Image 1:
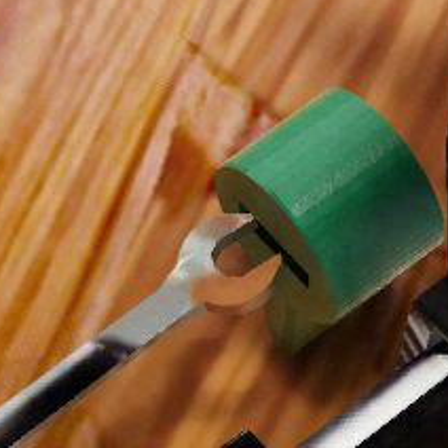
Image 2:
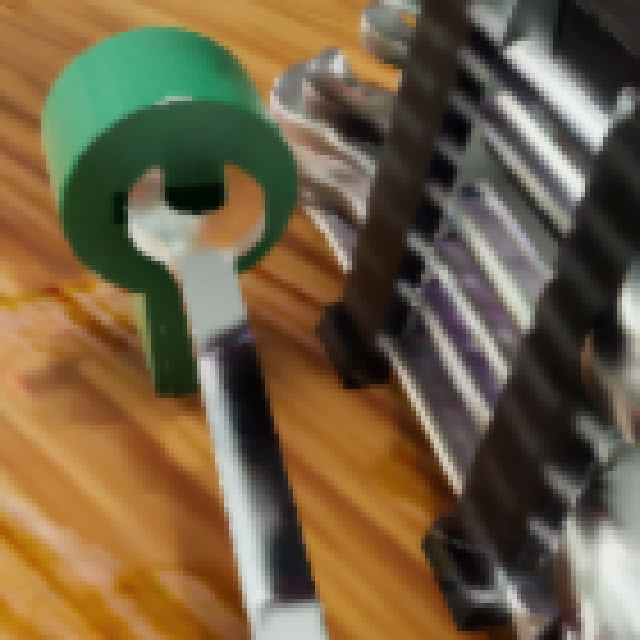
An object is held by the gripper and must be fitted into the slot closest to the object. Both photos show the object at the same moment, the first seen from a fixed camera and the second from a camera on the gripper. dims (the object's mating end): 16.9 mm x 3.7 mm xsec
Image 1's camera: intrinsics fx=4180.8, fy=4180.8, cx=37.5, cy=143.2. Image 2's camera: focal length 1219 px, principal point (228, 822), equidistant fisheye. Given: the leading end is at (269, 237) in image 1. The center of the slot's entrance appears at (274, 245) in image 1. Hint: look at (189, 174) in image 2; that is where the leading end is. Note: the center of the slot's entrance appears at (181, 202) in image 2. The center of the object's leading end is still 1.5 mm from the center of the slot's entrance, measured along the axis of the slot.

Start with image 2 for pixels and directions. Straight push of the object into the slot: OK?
Not yet. Tilt the object's back end 6 degrees right and 7 degrees towards the camera, pivoting on its leading end. Roll it 3 degrees clockwise, as seen from its back end. Move the object 2 mm left and 5 mm away from the camera. Then slide it straight in.
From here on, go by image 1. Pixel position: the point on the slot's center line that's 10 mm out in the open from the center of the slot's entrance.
(227, 278)
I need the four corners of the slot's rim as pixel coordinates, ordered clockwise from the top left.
(239, 201), (309, 275), (309, 289), (239, 216)
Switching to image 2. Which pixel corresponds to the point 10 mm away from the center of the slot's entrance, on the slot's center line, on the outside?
(196, 241)
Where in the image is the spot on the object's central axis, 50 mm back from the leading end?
(251, 473)
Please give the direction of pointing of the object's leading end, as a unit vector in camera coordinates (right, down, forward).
[-0.15, -0.93, 0.34]
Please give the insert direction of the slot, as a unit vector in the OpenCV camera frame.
[-0.22, -0.86, 0.47]
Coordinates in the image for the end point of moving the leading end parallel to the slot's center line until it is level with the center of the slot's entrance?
(187, 168)
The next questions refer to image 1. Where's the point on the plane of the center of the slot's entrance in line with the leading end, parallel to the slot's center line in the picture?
(276, 232)
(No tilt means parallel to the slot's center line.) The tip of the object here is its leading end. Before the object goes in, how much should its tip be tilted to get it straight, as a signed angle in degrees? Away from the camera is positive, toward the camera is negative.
+9°
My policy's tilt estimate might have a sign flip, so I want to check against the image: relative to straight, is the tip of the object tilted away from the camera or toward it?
The tip is tilted toward the camera.
